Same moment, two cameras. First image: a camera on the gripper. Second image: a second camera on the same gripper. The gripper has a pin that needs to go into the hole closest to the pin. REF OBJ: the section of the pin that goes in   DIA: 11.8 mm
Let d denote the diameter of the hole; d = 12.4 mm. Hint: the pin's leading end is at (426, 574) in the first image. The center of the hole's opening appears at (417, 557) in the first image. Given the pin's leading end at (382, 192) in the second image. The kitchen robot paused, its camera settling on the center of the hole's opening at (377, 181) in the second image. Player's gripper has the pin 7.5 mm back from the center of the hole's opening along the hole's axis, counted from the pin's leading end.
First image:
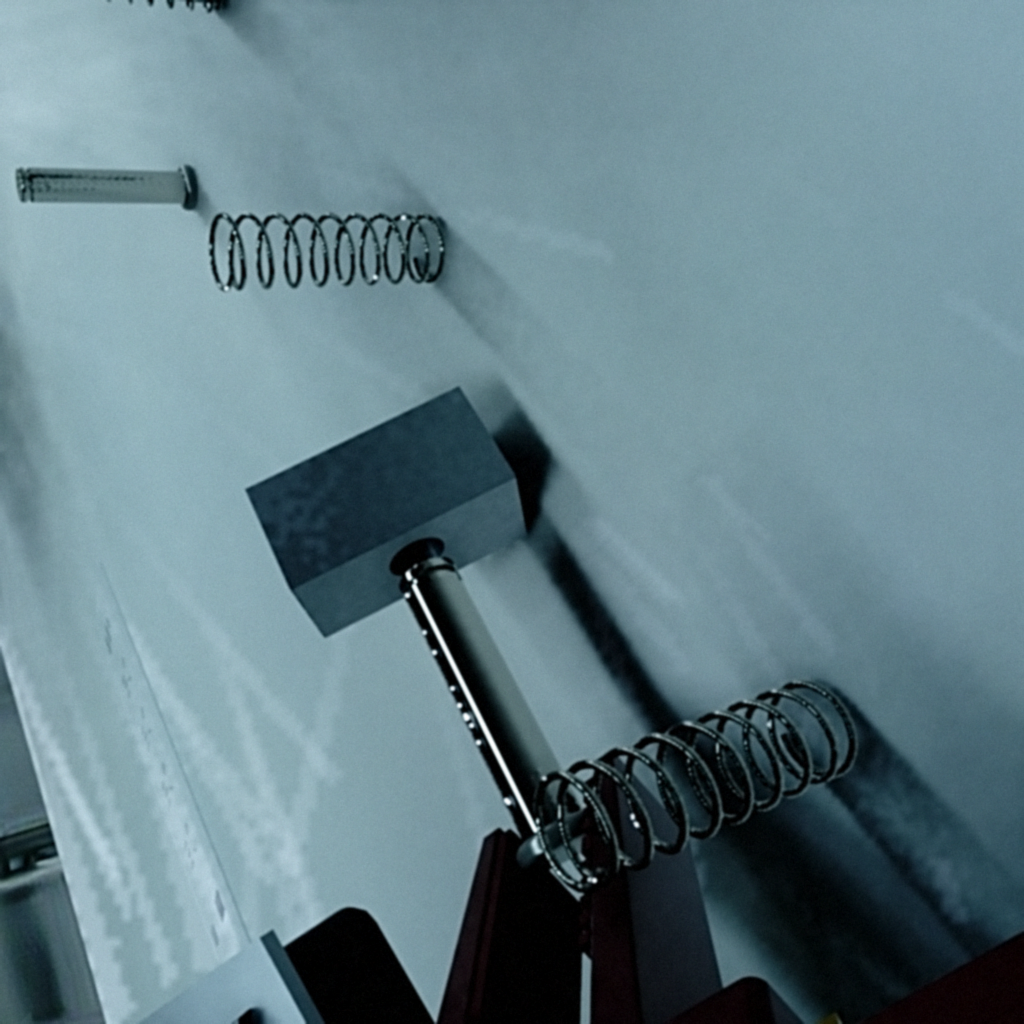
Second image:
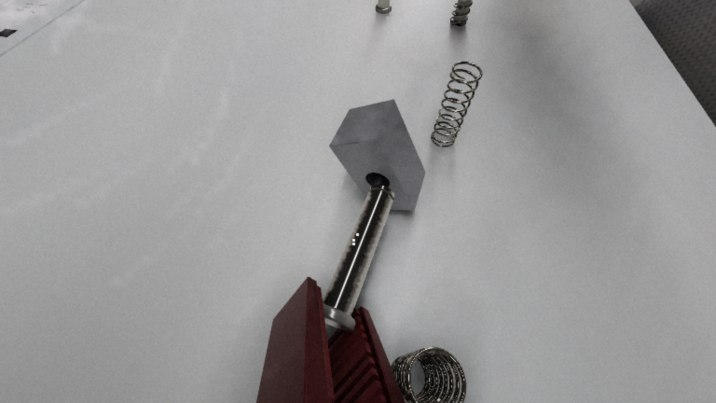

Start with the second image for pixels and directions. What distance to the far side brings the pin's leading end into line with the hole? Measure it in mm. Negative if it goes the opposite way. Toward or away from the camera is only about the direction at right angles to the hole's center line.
+3.6
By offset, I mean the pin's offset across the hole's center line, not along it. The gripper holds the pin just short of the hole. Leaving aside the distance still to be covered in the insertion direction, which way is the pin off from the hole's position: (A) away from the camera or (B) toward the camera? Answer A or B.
B
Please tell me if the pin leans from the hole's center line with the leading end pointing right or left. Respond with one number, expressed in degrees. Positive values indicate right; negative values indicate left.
+1
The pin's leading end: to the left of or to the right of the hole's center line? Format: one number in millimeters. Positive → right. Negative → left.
+4.1
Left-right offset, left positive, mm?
-4.1 mm
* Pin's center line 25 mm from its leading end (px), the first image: (479, 680)
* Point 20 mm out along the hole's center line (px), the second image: (364, 214)
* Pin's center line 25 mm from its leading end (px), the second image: (364, 238)
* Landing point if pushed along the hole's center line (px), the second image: (387, 180)
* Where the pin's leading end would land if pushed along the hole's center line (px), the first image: (410, 545)
